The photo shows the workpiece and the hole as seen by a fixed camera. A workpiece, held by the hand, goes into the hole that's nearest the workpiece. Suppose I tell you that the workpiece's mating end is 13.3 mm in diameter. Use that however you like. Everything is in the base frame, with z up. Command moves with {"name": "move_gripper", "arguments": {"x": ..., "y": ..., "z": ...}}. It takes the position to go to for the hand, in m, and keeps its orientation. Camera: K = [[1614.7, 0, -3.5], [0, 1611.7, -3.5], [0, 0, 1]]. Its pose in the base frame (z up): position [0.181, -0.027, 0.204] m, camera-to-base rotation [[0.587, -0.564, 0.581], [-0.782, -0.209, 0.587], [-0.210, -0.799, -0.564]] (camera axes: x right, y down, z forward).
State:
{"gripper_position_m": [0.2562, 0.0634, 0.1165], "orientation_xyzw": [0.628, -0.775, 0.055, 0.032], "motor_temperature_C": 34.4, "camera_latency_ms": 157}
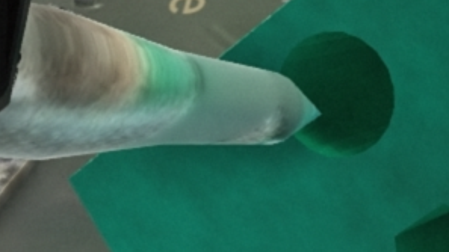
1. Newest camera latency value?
157 ms
